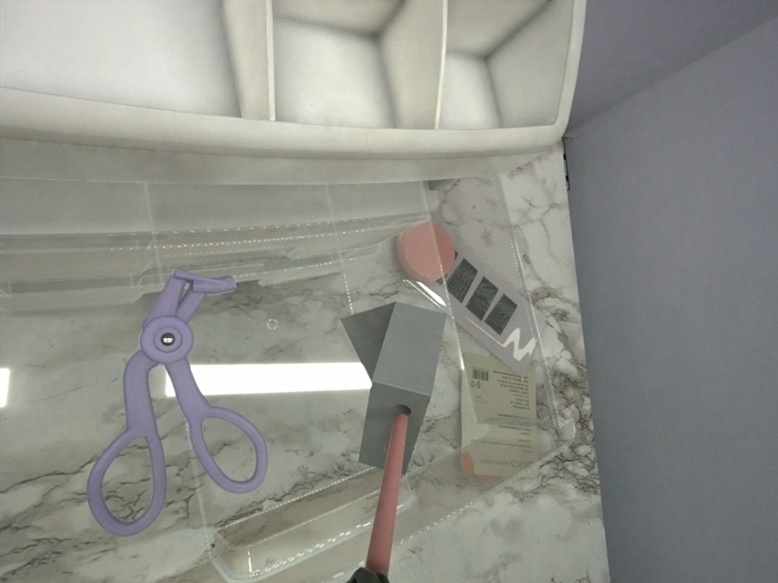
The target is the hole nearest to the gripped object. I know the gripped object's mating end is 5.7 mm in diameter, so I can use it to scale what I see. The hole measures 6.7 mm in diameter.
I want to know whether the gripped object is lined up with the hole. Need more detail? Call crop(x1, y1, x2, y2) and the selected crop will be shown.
crop(350, 390, 480, 520)
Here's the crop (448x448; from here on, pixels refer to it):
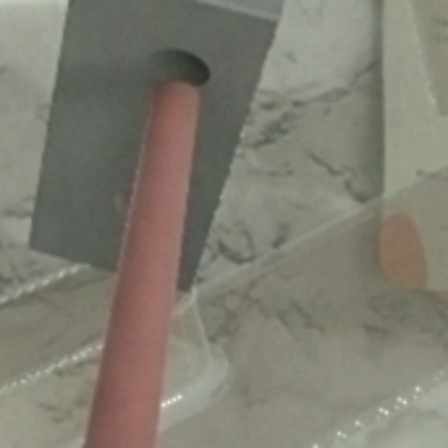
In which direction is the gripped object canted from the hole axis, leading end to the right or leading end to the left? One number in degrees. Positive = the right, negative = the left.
-3
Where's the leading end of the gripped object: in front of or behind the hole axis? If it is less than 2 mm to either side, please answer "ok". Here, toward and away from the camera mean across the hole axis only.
ok
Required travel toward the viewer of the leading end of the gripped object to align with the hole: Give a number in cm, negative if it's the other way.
+0.15
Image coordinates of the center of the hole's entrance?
[178, 68]
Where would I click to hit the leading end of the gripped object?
[177, 88]
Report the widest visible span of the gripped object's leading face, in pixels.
46 px
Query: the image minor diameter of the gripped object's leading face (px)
26 px
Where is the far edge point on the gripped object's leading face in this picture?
[174, 100]
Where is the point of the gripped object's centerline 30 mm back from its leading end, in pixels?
[130, 376]
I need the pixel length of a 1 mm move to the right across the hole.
9.8
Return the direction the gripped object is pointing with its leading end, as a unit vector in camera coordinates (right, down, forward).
[0.16, -0.66, 0.73]
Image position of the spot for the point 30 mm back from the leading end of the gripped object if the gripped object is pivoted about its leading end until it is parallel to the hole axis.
[111, 372]
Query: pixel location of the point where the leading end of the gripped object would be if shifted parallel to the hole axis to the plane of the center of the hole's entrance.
[179, 77]
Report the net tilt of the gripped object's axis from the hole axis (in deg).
3°
